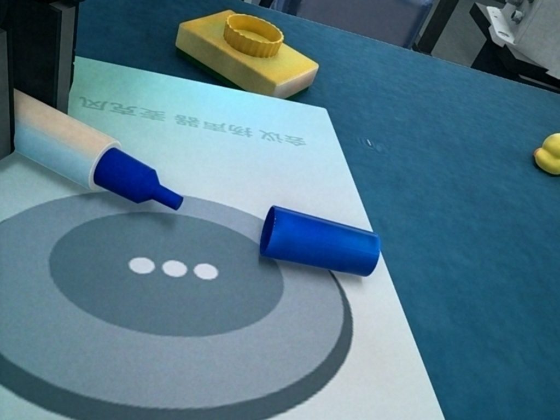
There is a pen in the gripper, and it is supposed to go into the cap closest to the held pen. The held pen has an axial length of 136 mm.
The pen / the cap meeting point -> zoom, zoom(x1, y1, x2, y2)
zoom(40, 80, 340, 380)
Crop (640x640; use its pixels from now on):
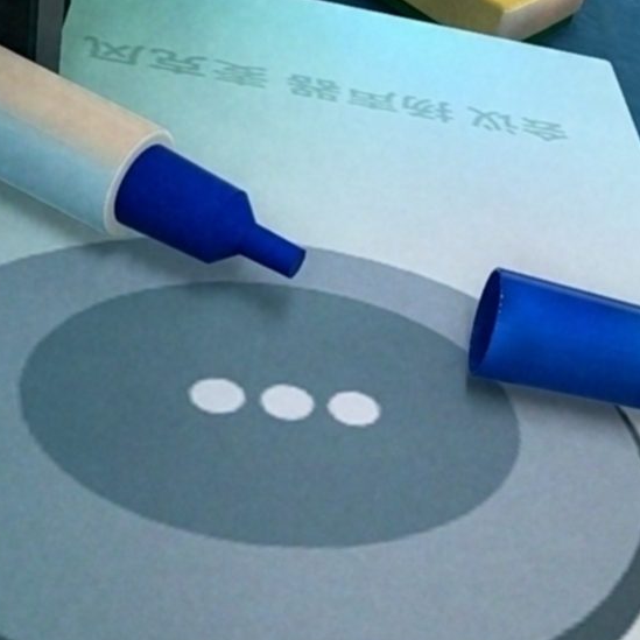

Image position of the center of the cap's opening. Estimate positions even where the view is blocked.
[484, 321]

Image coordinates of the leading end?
[297, 264]

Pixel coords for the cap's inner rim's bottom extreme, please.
[472, 372]

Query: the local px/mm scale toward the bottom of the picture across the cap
7.9

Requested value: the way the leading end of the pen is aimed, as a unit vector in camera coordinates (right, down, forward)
[0.89, 0.45, -0.11]

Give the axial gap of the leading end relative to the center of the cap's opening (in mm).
24.3

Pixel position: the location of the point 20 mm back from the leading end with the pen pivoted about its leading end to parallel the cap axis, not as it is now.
[128, 223]

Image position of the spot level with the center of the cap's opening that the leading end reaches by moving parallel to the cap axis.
[489, 309]

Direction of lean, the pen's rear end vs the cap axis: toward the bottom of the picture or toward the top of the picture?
Up

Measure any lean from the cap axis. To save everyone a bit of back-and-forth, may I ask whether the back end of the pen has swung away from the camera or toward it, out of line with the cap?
Away

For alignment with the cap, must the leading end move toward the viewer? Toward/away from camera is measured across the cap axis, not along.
No

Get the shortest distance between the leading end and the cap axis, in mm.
2.0
